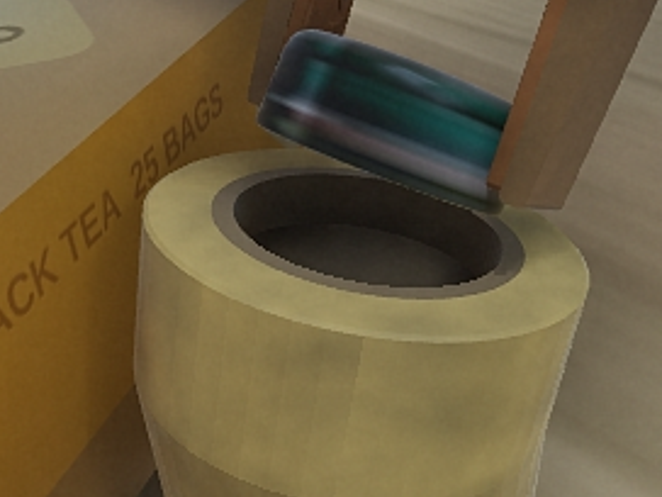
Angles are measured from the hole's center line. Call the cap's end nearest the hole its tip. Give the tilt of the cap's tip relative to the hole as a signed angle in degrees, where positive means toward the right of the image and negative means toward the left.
-11°

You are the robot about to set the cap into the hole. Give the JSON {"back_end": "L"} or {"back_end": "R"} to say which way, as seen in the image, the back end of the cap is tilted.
{"back_end": "R"}

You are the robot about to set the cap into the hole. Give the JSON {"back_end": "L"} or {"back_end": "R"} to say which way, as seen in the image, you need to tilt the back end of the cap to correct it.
{"back_end": "L"}

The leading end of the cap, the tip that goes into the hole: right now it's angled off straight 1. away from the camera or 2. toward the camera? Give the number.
2

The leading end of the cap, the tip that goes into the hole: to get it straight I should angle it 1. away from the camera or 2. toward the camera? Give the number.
1
